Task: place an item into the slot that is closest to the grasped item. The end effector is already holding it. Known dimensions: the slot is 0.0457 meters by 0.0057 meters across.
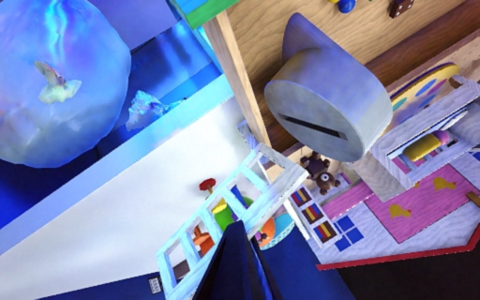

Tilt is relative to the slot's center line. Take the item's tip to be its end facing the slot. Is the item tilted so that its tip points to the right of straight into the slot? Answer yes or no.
yes
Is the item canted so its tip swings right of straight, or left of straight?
Right
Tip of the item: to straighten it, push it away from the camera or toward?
Away
